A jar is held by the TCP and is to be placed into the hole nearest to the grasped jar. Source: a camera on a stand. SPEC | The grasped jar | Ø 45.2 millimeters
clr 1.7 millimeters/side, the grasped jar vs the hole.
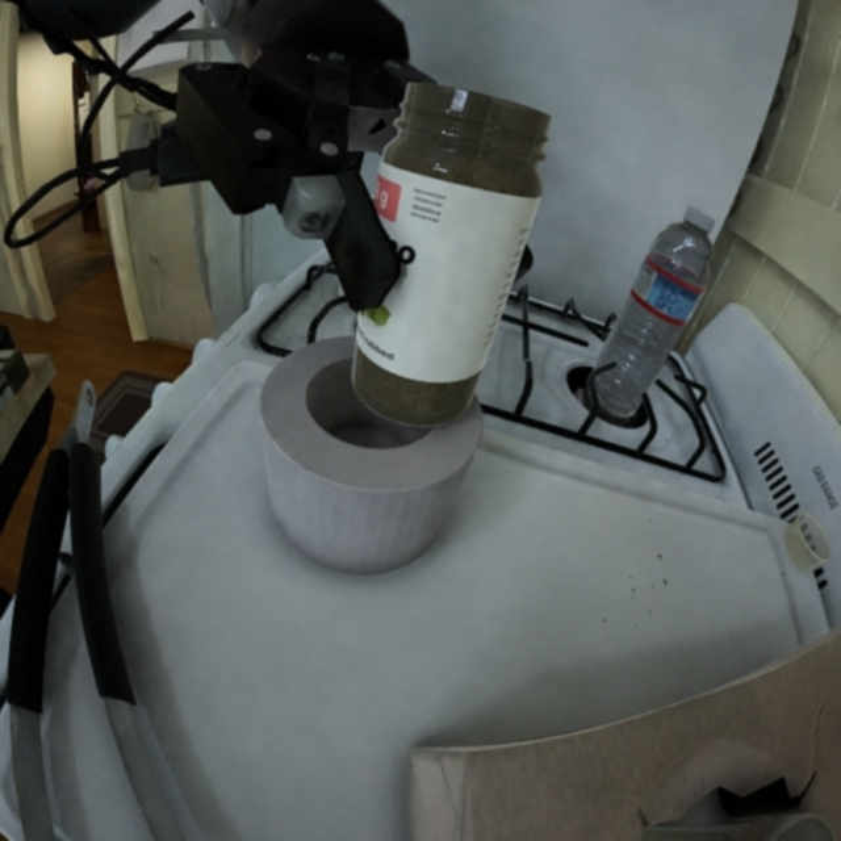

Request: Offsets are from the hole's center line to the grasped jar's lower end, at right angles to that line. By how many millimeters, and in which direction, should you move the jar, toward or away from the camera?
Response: 8 mm toward the camera
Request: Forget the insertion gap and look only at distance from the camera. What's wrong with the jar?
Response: Too far from the camera.
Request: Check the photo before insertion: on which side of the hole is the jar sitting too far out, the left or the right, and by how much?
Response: The right, 13 mm
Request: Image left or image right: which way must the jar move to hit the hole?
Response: Image left
